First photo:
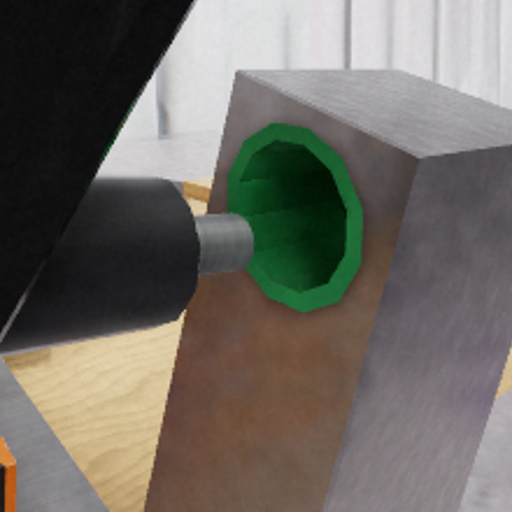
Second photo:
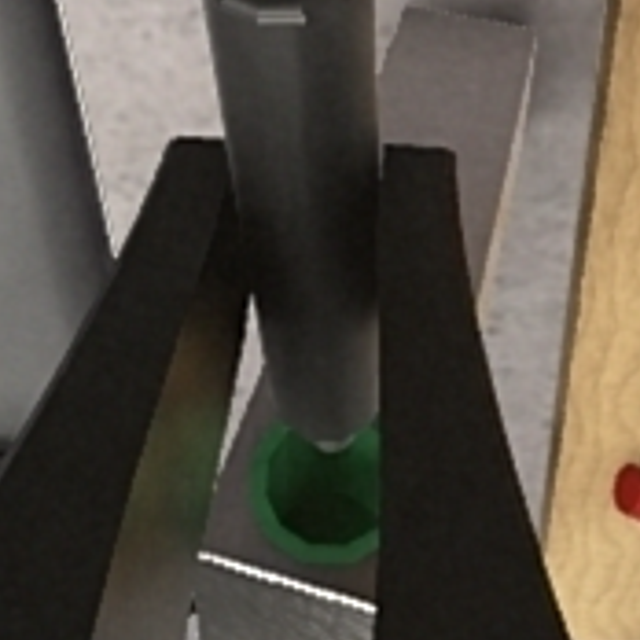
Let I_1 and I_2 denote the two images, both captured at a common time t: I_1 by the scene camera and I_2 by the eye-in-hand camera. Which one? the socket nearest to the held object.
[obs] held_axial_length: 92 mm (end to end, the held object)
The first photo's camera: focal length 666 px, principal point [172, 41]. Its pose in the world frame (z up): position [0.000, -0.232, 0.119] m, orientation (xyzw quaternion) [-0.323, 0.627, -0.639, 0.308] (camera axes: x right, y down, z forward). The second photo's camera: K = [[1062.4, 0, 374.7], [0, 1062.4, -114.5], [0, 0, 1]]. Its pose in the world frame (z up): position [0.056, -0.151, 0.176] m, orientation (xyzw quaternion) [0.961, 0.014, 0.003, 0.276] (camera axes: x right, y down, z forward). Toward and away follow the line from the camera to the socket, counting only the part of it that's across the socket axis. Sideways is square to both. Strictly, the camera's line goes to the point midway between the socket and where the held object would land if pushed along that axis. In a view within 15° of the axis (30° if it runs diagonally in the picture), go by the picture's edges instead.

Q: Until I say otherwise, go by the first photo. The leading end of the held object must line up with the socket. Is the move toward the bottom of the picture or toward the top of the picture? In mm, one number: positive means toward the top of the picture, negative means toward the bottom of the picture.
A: 1.7
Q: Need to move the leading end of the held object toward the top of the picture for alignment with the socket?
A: yes
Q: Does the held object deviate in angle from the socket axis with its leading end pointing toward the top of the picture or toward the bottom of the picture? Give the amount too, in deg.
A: down, 5°
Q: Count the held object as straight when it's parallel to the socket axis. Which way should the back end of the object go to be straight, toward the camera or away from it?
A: Away from the camera, by 5°.
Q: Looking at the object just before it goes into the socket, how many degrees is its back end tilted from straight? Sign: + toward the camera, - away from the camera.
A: +5°
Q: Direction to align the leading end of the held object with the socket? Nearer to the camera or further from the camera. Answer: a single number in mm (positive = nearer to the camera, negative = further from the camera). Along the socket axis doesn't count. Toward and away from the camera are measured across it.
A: 0.8
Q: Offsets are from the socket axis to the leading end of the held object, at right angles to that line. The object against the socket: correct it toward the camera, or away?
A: toward the camera
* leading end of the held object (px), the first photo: [235, 241]
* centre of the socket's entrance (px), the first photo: [287, 214]
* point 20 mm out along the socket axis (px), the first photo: [146, 241]
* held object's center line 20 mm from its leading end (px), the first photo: [80, 254]
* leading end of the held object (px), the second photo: [333, 428]
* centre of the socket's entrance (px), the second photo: [330, 477]
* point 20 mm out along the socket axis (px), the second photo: [332, 385]
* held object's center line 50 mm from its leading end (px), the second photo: [309, 189]
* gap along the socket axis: 8.0 mm
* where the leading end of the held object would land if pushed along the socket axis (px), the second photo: [332, 463]
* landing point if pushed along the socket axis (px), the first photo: [286, 230]
